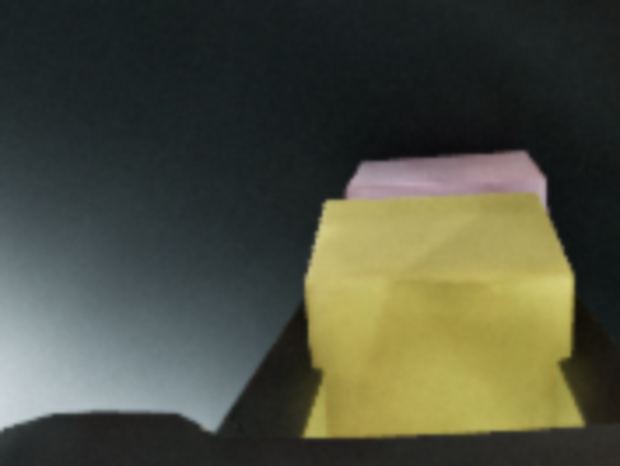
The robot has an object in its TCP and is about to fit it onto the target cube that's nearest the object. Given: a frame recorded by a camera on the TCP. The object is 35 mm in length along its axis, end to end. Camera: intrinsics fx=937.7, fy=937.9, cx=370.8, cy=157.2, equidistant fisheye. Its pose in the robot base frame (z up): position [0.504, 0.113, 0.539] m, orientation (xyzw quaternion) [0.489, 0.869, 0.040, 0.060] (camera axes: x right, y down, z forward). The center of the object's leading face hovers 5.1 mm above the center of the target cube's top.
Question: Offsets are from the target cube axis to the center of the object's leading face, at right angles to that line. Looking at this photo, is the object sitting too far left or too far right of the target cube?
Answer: It's sitting too far left.
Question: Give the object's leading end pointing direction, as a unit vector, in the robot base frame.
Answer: [-0.11, -0.10, -0.99]
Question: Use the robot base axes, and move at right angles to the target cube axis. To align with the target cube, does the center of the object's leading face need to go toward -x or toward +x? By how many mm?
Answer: -x, 2 mm
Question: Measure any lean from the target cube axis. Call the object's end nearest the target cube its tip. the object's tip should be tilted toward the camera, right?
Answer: no
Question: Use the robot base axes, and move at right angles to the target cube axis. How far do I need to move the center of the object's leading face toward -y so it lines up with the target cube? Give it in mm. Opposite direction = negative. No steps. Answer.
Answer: -2
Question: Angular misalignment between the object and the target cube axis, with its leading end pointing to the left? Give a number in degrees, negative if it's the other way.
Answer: 1
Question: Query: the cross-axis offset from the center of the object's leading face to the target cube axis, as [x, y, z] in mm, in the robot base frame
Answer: [-2.0, 2.1, 0.0]
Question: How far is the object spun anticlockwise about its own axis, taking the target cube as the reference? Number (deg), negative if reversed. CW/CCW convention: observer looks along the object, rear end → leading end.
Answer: -2
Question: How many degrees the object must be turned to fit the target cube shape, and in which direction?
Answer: 2° counterclockwise
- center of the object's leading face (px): [435, 291]
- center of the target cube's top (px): [451, 280]
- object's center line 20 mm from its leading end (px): [438, 345]
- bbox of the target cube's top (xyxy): [343, 173, 554, 380]
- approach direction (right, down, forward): [0.07, -0.13, 0.99]
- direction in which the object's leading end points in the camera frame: [0.04, -0.27, 0.96]
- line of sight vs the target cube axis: 15 degrees
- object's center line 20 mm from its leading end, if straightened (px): [435, 327]
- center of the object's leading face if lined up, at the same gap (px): [452, 288]
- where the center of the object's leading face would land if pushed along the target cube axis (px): [435, 283]
